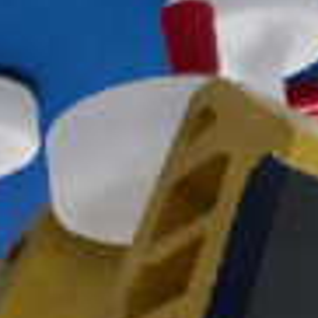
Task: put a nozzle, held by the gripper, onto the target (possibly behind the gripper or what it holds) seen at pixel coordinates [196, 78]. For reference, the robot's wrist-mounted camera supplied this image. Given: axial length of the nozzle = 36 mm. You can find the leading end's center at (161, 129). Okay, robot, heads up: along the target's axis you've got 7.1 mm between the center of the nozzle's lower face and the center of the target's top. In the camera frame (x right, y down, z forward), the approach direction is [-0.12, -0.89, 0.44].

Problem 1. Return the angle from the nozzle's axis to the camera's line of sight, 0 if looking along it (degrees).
66
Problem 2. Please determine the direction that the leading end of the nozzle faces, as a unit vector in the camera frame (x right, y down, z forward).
[-0.12, -0.89, 0.44]
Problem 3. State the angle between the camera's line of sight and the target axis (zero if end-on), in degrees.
63
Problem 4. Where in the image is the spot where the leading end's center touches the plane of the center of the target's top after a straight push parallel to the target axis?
(154, 84)
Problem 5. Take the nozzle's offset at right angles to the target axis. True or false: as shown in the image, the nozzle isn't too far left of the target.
False
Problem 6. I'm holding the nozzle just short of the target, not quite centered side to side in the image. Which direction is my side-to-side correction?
Rightward.
